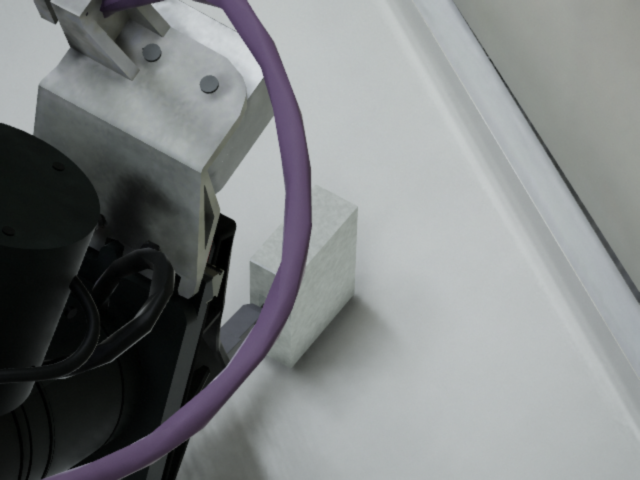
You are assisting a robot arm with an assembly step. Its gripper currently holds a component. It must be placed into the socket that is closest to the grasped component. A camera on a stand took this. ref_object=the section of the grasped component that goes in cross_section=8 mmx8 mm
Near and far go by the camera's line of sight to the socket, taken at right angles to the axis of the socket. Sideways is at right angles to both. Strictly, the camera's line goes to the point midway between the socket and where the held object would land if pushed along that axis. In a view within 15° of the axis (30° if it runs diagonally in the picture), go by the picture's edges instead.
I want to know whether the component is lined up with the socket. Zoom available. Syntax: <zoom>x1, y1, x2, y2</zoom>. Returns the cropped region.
<zoom>180, 270, 290, 380</zoom>
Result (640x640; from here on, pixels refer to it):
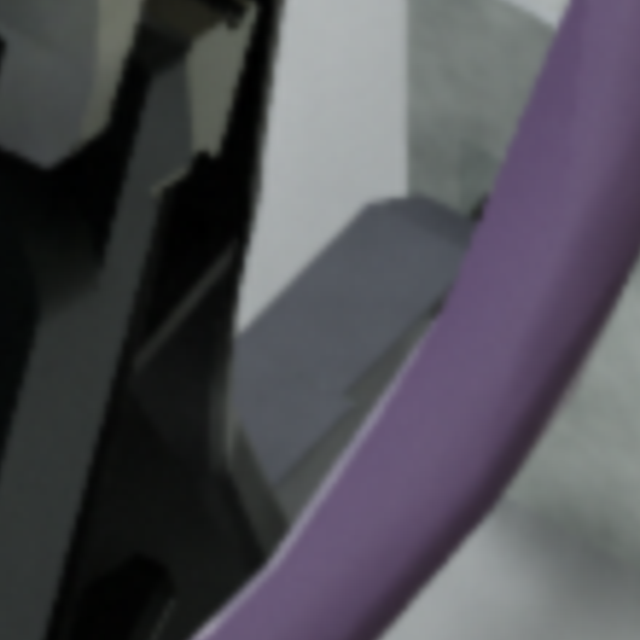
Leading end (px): (455, 238)
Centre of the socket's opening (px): (520, 215)
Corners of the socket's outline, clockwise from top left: (459, 136), (582, 203), (581, 294), (459, 227)
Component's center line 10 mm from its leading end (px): (362, 333)
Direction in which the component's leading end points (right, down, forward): [0.53, -0.54, 0.65]
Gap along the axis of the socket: 0.002 m
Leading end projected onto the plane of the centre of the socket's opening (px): (472, 218)
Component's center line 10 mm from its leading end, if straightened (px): (359, 348)

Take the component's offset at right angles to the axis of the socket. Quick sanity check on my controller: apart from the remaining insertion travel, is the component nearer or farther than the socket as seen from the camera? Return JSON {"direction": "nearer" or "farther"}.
{"direction": "farther"}

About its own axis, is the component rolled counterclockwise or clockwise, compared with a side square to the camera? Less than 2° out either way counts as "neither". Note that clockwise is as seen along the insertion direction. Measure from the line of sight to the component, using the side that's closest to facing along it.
Counterclockwise

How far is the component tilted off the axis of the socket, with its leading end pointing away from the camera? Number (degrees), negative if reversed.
8

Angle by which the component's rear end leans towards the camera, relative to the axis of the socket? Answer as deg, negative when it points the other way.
8
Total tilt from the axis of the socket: 9°
